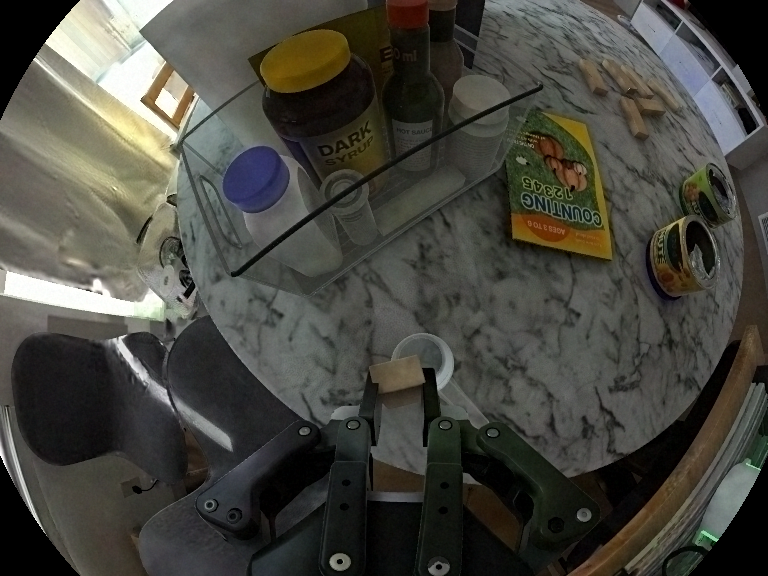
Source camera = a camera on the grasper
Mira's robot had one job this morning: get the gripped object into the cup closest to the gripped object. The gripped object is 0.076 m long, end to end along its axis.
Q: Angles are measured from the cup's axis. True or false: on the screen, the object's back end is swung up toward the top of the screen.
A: True

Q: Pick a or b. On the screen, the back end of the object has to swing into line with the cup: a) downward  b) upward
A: a

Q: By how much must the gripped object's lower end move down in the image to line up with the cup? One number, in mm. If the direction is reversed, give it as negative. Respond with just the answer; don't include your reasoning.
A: -22.5

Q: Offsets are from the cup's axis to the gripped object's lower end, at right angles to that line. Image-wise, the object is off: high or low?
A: Low

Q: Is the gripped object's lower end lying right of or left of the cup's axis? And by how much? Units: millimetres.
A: left, 14.8 mm

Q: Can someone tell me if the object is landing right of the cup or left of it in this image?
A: It's landing left of it.

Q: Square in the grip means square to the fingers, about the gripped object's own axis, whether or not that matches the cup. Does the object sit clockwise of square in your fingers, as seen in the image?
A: No

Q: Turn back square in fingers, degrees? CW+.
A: +14.4°

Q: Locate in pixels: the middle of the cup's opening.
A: [422, 364]

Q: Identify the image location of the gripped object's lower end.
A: [402, 395]

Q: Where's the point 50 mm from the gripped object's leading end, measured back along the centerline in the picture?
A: [399, 384]

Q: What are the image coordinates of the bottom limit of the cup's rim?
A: [422, 394]

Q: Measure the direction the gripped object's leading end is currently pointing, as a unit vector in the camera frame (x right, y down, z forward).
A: [0.09, 0.48, 0.87]

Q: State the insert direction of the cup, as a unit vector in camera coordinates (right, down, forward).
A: [0.10, 0.16, 0.98]

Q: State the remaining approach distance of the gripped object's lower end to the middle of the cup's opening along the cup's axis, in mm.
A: Can't tell exactly when looking along the axis: probably 0 to 22 mm. A side view would help.

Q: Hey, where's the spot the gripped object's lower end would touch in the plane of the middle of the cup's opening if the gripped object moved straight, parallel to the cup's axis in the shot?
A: [402, 394]
